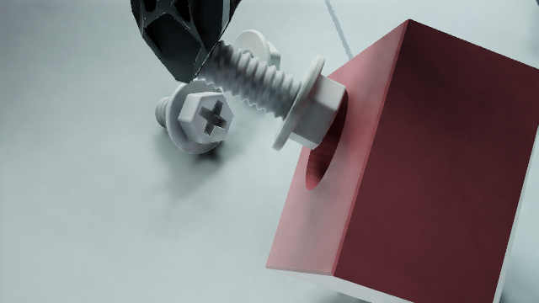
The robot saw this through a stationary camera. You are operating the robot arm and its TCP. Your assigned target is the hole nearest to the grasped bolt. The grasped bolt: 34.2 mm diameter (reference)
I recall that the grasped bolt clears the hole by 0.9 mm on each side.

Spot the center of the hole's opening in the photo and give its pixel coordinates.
[326, 139]

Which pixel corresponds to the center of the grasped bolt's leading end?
[331, 119]

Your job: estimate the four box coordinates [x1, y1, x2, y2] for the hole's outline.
[305, 89, 348, 190]

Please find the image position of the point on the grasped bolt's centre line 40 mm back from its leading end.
[220, 65]

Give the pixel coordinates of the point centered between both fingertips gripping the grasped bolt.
[196, 62]

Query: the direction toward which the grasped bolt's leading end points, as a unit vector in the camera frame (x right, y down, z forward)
[0.90, 0.44, 0.04]

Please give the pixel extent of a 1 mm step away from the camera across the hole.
0.7

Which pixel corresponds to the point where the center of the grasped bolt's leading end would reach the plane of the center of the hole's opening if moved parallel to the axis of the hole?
[336, 122]

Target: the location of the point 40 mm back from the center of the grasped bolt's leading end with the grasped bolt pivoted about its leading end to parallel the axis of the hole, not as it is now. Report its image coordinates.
[215, 78]

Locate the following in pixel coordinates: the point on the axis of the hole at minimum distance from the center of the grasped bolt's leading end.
[320, 137]

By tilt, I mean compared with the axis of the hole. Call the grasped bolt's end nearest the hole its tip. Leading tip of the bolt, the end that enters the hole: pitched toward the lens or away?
Toward the lens

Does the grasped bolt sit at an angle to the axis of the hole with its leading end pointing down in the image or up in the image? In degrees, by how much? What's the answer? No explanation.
Down, 7°

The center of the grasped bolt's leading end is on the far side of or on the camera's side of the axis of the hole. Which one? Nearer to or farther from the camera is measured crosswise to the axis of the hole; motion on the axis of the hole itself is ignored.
Camera's side

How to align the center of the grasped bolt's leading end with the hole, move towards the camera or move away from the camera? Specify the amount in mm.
Away, 6 mm
